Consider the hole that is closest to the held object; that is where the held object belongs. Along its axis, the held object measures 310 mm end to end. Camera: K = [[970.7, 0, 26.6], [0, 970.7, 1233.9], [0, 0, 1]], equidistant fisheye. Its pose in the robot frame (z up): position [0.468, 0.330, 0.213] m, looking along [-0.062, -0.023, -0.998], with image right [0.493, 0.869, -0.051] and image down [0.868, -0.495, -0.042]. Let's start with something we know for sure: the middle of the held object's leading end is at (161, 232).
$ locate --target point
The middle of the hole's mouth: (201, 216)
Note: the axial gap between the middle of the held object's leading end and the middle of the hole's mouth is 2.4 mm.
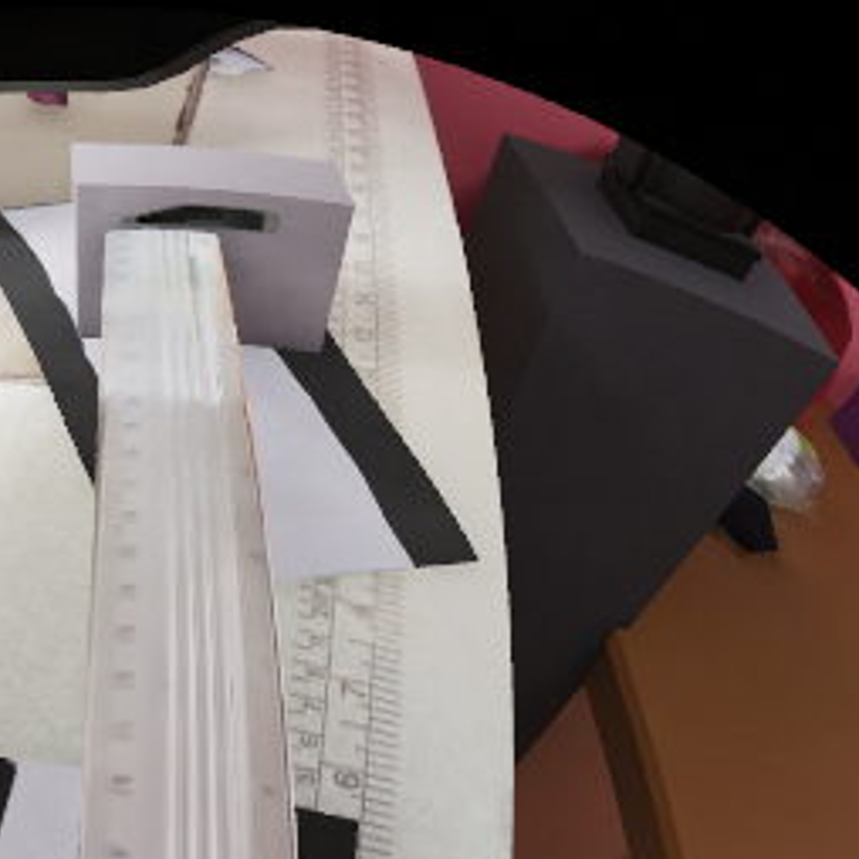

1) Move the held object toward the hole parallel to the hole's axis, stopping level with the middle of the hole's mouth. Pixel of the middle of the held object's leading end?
(160, 229)
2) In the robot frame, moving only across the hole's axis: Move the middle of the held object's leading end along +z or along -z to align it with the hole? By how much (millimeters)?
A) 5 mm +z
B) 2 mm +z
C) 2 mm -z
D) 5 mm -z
A
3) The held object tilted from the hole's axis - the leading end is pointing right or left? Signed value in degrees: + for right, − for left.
1
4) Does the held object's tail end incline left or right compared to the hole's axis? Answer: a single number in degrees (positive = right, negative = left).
-1
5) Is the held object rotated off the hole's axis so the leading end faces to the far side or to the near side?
far side
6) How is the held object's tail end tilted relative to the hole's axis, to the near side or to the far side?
near side
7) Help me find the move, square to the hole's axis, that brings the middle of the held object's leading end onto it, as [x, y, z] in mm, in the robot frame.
[5.2, 8.9, 5.3]
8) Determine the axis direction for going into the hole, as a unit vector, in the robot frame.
[-0.86, 0.50, 0.00]
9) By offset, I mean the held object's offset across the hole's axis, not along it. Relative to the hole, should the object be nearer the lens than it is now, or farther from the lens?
Nearer
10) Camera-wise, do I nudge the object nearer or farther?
nearer
